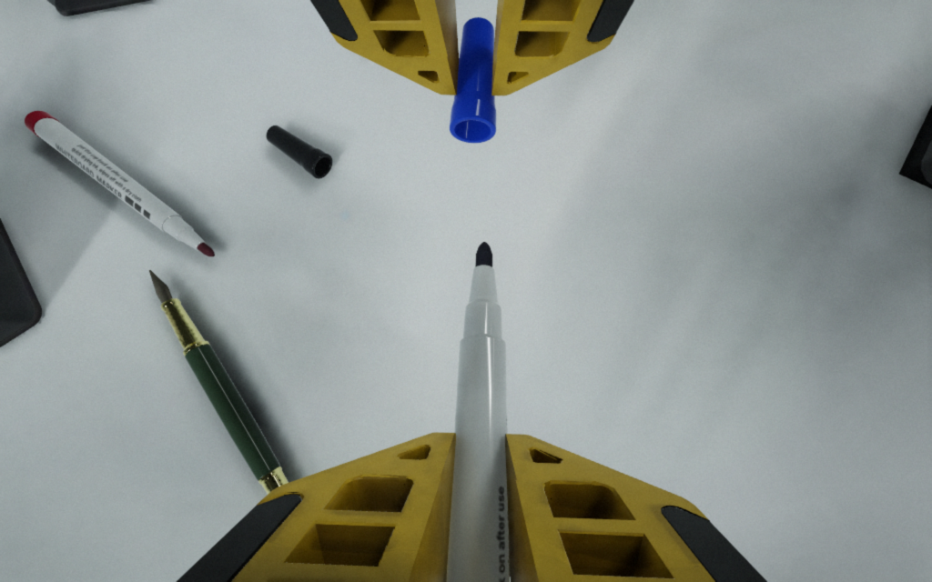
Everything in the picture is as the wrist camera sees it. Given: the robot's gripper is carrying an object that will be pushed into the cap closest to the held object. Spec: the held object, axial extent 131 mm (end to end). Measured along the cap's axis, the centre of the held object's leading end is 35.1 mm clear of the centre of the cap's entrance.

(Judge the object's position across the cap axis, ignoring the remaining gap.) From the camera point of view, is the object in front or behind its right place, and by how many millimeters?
In front, 2.6 mm
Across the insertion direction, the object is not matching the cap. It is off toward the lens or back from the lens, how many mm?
Toward the lens, 2.6 mm.
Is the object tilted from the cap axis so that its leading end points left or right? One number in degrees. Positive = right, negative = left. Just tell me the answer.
-1
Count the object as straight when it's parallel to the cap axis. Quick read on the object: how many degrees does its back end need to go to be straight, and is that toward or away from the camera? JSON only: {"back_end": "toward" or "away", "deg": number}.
{"back_end": "away", "deg": 16}
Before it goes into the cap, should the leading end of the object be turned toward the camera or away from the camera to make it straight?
toward
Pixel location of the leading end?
(484, 242)
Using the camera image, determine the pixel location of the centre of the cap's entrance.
(472, 131)
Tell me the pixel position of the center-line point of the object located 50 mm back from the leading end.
(480, 432)
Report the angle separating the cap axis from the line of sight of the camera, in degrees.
58°
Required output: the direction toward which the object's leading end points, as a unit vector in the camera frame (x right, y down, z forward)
[0.04, -0.89, 0.45]
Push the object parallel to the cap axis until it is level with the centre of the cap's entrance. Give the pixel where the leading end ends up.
(490, 126)
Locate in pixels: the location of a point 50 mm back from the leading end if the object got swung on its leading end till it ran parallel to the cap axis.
(475, 432)
